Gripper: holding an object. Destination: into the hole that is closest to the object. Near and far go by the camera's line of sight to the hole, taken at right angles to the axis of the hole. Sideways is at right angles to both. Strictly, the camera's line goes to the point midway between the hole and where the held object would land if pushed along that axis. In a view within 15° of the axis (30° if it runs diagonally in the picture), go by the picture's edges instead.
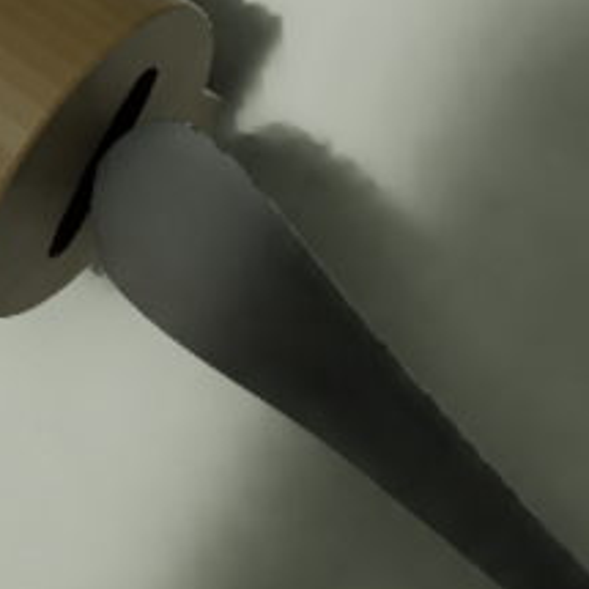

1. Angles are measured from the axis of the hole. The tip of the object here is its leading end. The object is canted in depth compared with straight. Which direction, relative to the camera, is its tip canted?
Away from the camera
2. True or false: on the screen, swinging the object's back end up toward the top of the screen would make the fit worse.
False
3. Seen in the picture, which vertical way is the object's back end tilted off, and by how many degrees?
Down, 5°
